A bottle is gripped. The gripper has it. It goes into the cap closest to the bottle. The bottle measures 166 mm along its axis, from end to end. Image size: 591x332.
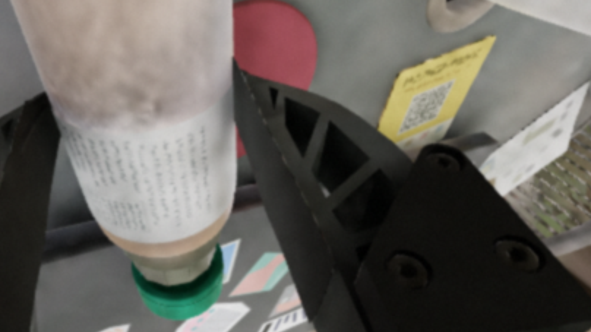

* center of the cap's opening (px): [176, 259]
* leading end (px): [173, 248]
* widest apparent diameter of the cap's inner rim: 78 px
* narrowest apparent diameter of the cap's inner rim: 63 px
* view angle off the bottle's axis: 36°
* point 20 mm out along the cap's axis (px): [171, 229]
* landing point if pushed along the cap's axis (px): [176, 264]
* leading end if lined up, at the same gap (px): [173, 242]

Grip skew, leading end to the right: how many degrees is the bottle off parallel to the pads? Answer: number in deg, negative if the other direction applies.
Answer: 1

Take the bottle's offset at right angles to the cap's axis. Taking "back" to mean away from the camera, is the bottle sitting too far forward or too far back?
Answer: too far forward

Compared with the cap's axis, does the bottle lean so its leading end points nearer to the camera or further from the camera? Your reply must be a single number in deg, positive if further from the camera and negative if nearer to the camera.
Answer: 3

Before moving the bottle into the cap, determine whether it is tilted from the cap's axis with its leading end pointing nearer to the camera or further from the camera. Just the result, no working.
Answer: further
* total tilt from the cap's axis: 3°
